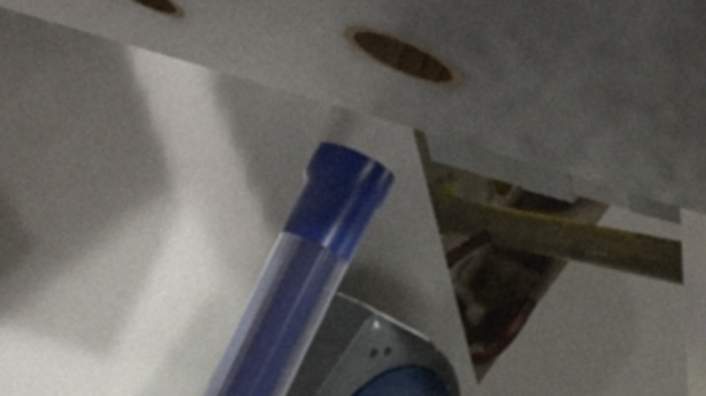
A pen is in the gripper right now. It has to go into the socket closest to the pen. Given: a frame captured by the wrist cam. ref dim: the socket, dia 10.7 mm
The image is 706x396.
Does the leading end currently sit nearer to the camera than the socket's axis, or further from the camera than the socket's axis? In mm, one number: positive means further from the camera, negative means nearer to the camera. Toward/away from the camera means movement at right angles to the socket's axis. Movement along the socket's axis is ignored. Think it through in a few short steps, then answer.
Leading end at [356, 161], socket at [402, 57]
Gap along the axis ≈ 10.4 mm
Pushed straight in, it lands at [400, 69]
Its miss has a component of 12.0 px further from the camera
Scale that way ≈ 2.53 px/mm
Offset = 12.0 / 2.53 = 4.7 mm
Answer: 4.7

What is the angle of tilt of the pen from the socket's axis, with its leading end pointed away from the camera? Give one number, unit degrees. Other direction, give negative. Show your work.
If it were straight, the pen would be seen about 81° from end-on
It's seen about 77° from end-on
Its back end leans 81 - 77 = 4° nearer to the camera, so its leading end points further from the camera
Answer: 4

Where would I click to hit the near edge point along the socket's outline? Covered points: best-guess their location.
[409, 44]

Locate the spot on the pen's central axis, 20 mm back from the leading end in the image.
[272, 335]

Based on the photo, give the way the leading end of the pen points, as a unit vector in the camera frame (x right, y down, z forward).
[0.43, -0.90, -0.01]

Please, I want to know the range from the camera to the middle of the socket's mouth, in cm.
11.5 cm

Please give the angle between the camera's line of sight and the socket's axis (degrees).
76 deg

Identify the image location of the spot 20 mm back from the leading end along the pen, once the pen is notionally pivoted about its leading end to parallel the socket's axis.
[273, 335]

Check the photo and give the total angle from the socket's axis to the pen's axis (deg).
4 deg
